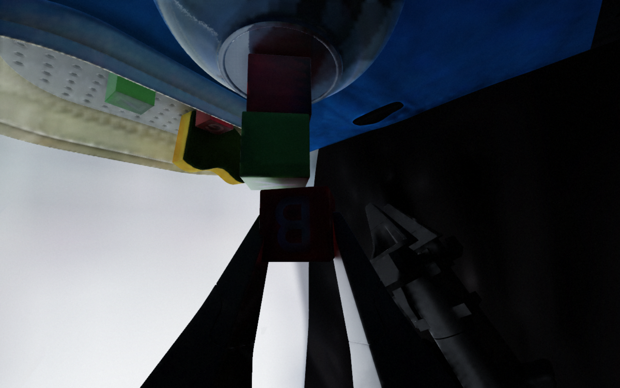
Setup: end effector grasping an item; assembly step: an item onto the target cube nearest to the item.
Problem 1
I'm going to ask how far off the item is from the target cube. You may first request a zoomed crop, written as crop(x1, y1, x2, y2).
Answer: crop(220, 120, 420, 320)
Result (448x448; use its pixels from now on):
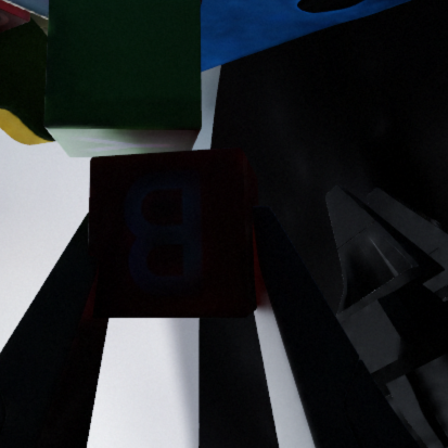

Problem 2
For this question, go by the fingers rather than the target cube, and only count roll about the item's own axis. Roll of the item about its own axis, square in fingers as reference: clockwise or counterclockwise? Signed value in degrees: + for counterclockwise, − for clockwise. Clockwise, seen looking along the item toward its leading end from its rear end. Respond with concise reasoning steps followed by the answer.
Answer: Across its leading end, its midline runs from (116, 170) to (251, 162)
Square in the fingers, that would run from (113, 168) to (251, 166)
So it's rolled about 12° counterclockwise
Answer: 12

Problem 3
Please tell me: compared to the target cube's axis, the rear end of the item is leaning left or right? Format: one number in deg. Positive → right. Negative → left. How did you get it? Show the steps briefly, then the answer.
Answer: Leading end at (182, 167)
20 mm back along its center line: (183, 262)
If it were straight, that would be at (182, 262)
The difference has a component of 0.1 px left
At about 4.87 px/mm, that's 0.1 / 4.87 = 0.0 mm
Its rear end leans asin(0.0 / 20) = 0° that way
Answer: 0

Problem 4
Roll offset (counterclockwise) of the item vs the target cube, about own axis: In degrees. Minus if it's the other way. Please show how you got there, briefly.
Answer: Across its leading end, its midline runs from (116, 170) to (251, 162)
Matched to the target cube, that would run from (112, 166) to (250, 167)
So it's rolled about 17° counterclockwise
Answer: 17

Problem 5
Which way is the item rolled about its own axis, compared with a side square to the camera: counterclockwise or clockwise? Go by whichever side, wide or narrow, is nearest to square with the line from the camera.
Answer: Counterclockwise

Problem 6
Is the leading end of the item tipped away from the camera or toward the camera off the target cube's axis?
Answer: Away

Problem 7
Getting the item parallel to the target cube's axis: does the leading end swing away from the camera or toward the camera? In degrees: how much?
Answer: Toward, 2°
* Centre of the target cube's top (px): (126, 145)
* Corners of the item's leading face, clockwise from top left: (88, 155), (242, 145), (257, 176), (138, 182)
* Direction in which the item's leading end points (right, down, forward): [-0.02, -0.98, 0.21]
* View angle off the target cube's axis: 78°
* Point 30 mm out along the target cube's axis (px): (125, 290)
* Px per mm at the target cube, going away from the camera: 1.0

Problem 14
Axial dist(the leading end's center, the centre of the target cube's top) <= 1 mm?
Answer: No
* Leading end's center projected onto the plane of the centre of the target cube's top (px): (182, 145)
